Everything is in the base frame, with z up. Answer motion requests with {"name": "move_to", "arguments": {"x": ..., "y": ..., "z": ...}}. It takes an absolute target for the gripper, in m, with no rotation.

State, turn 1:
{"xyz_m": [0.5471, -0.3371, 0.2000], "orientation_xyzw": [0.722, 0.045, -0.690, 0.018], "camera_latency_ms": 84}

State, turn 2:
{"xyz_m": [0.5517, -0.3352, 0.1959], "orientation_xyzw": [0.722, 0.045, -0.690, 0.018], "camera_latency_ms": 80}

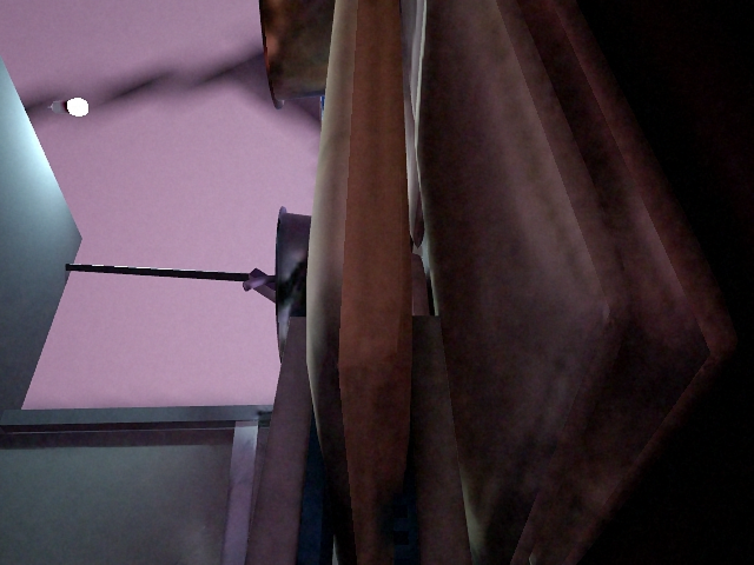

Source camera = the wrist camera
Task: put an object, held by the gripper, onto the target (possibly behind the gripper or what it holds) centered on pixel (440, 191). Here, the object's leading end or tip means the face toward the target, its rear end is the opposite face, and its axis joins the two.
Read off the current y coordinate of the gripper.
-0.3352 m
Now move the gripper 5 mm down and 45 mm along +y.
{"name": "move_to", "arguments": {"x": 0.5517, "y": -0.2902, "z": 0.1909}}
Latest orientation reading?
[0.722, 0.045, -0.690, 0.018]
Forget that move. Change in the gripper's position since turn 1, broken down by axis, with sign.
[0.0046, 0.0019, -0.0041]
